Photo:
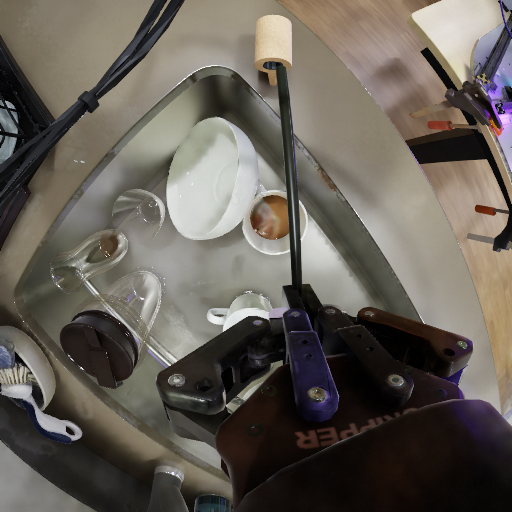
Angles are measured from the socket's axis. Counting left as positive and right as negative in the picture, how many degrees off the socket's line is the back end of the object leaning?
-5°
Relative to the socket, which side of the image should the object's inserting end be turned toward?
Right
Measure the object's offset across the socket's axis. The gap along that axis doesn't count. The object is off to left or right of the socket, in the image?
Right
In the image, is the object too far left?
No
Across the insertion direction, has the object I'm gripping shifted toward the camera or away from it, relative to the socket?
It has shifted toward the camera.
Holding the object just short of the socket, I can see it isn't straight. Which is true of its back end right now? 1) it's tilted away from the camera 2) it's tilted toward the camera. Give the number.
2
